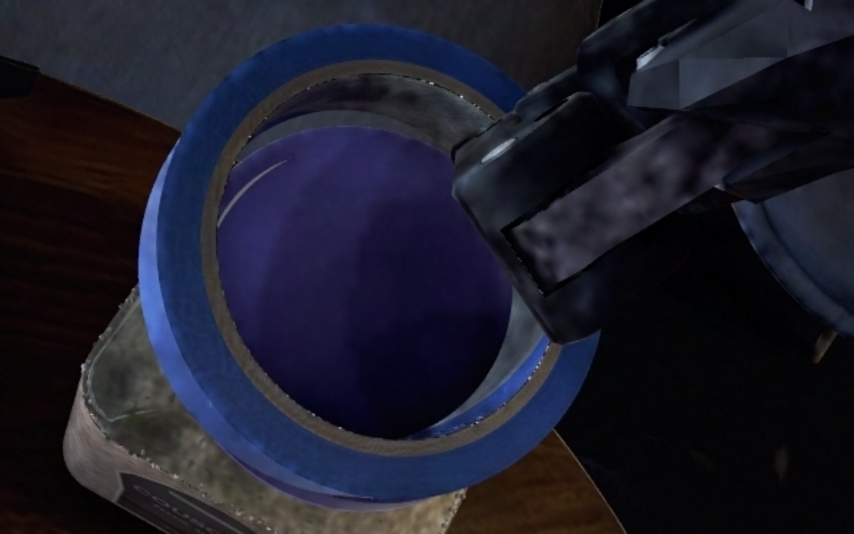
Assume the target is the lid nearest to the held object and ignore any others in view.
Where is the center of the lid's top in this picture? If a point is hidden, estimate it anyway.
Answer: (379, 302)
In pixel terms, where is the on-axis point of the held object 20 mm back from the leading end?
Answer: (395, 255)
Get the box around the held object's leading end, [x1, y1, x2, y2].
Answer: [138, 64, 552, 495]
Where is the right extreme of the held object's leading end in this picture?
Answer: (553, 297)
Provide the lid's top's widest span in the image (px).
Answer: 395 px
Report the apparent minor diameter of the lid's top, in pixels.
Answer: 355 px
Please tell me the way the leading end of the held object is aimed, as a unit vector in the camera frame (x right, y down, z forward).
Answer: [-0.40, 0.18, 0.90]
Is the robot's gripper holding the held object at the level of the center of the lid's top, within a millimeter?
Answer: no
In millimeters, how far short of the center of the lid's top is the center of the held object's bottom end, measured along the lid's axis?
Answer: 12.0 mm
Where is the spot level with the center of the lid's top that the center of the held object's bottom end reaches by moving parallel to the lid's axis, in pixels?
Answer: (347, 288)
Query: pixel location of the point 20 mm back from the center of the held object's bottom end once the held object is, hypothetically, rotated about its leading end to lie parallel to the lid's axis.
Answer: (391, 242)
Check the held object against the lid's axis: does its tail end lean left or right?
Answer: right
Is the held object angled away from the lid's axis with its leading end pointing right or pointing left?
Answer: left
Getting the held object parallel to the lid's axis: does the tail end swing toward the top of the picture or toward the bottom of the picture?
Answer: up
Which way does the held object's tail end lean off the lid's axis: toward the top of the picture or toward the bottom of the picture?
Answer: down
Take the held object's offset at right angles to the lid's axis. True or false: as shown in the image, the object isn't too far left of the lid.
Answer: False
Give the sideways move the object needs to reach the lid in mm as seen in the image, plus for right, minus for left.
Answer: +7.9 mm
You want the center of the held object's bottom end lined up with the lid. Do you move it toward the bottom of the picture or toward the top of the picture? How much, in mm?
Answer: down, 2.6 mm
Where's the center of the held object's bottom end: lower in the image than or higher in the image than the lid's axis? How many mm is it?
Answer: higher, 2.6 mm
